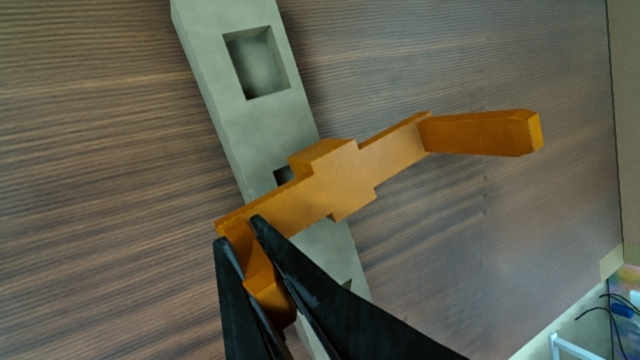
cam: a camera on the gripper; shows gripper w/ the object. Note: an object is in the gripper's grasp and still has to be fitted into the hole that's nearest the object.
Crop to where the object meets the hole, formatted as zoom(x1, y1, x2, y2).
zoom(250, 0, 540, 290)
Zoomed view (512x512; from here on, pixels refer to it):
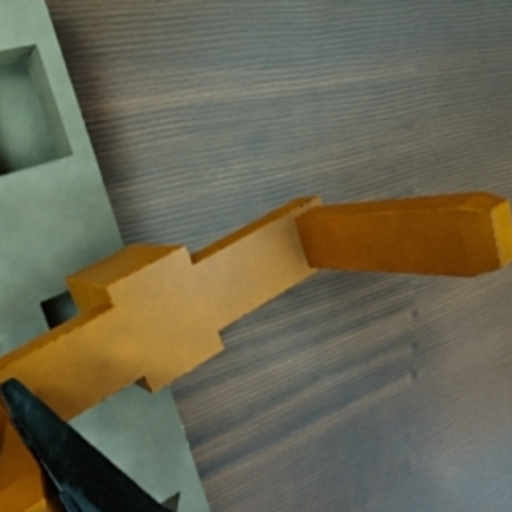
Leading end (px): (117, 305)
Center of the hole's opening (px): (94, 335)
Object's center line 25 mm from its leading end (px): (157, 316)
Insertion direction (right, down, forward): [-0.43, -0.07, 0.90]
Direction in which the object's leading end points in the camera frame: [-0.40, -0.13, 0.91]
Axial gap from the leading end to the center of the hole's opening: 1.9 mm
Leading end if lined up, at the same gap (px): (96, 336)
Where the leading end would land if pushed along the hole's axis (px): (114, 305)
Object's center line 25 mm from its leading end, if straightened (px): (160, 310)

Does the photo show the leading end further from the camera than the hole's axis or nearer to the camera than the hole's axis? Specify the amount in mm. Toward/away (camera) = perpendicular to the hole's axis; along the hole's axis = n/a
4.6 mm further

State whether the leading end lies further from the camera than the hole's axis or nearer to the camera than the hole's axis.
Further

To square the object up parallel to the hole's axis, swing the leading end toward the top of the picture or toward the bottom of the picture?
Down

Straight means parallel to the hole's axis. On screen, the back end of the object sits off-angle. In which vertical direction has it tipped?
Down

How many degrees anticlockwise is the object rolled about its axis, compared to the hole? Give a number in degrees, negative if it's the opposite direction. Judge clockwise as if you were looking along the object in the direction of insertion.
6.1

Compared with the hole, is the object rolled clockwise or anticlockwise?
Anticlockwise

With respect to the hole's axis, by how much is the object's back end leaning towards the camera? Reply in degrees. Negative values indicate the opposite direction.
1.0
